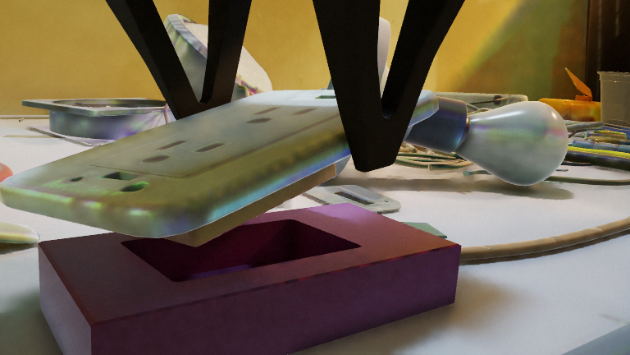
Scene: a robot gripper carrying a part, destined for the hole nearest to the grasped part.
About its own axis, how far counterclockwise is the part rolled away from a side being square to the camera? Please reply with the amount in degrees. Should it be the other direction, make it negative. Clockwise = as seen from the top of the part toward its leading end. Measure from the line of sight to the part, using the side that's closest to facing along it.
35
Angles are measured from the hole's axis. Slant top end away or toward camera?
away
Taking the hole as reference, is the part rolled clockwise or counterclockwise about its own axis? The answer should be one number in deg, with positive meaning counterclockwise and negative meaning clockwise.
11
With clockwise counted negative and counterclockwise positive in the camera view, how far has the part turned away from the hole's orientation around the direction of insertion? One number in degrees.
+11°
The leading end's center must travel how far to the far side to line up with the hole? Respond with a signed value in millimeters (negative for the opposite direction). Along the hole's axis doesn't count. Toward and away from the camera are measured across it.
-12.9
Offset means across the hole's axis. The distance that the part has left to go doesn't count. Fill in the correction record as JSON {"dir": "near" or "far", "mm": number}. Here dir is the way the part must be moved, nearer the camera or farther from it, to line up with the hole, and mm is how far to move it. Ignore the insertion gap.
{"dir": "near", "mm": 12.9}
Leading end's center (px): (239, 202)
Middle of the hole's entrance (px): (244, 244)
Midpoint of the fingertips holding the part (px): (276, 153)
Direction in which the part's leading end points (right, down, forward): [0.15, 0.93, 0.33]
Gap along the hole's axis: 9.6 mm
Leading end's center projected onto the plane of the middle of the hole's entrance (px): (238, 231)
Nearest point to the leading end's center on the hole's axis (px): (246, 213)
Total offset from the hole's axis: 13.1 mm
